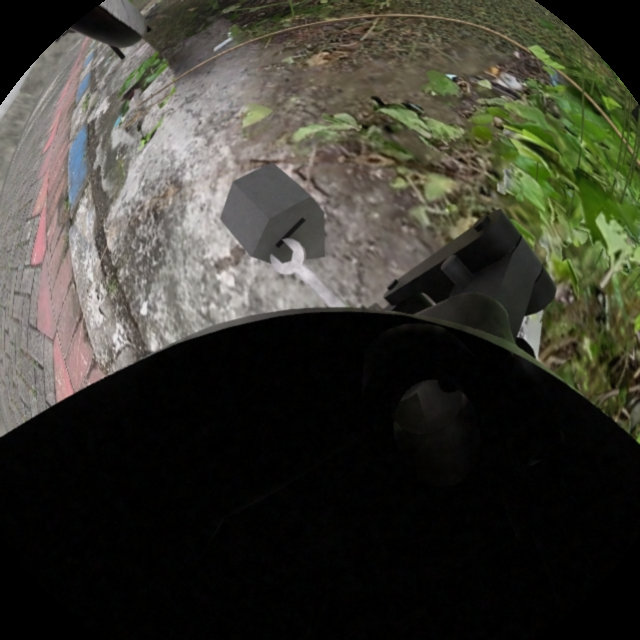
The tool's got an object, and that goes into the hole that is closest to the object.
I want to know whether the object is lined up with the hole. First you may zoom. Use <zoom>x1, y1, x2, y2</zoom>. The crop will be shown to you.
<zoom>210, 190, 340, 320</zoom>
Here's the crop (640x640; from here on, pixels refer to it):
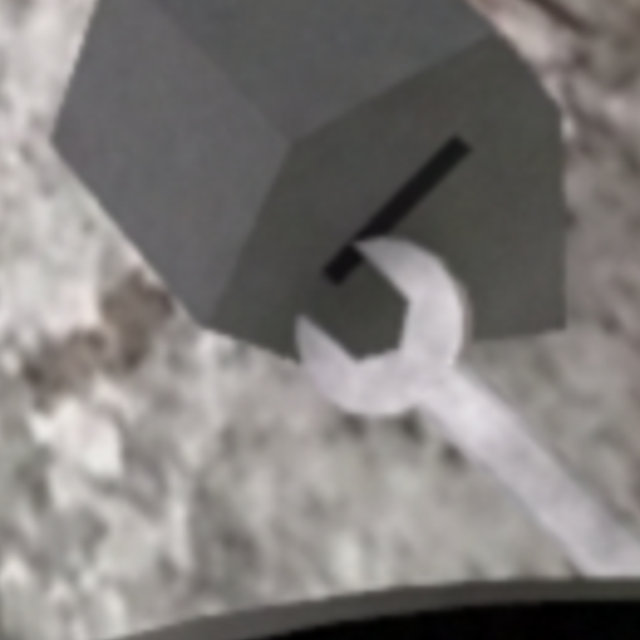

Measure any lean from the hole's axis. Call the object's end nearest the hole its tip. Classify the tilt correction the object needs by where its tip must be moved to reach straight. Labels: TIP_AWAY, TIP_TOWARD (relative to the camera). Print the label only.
TIP_AWAY

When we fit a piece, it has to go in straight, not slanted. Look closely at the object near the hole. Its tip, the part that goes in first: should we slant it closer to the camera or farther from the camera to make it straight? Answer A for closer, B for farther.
B

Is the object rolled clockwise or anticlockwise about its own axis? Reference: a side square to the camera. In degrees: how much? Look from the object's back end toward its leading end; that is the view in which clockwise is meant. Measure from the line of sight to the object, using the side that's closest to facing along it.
12° anticlockwise

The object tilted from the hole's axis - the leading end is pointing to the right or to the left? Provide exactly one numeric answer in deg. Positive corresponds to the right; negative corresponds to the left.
-4

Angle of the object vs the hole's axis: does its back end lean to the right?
yes

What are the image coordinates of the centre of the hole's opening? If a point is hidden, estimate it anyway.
x=394, y=212

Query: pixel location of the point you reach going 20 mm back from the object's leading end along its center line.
x=436, y=379

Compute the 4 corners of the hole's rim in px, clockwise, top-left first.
x=455, y=133, x=472, y=149, x=336, y=287, x=314, y=276

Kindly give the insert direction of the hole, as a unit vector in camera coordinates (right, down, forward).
[-0.64, -0.75, 0.17]

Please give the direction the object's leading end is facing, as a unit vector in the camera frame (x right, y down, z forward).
[-0.70, -0.70, 0.12]

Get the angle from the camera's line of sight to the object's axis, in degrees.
66

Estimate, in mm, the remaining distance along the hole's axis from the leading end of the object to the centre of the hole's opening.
1.1 mm

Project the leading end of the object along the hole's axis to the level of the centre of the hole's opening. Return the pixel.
x=325, y=272

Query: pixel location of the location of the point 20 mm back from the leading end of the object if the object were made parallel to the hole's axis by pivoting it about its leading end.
x=426, y=385
